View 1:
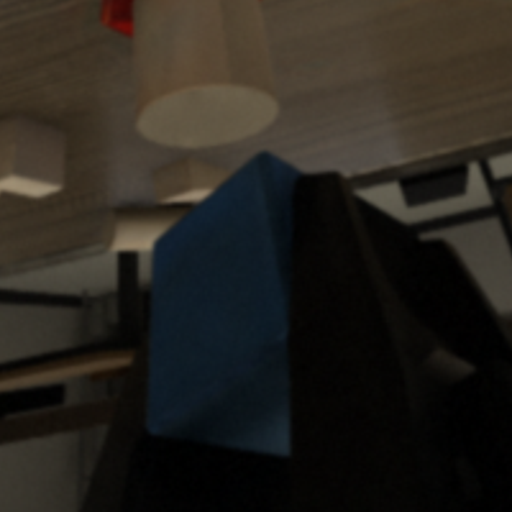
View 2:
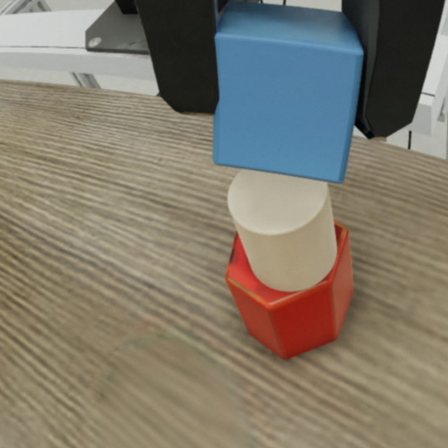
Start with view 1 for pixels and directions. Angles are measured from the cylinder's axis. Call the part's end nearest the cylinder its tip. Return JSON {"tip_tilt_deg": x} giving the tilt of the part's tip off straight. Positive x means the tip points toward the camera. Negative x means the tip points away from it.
{"tip_tilt_deg": -23.6}
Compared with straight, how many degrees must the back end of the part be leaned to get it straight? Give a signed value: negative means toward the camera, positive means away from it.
+23.6°
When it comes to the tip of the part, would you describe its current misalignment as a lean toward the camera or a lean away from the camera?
Away
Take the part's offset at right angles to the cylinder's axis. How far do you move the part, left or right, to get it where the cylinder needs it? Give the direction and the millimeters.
7.7 mm left
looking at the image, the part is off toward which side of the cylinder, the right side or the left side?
the right side
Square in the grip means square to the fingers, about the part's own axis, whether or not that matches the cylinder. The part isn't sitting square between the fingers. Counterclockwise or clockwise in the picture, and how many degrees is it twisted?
Clockwise, 6.1°
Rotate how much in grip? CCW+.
+6.1°
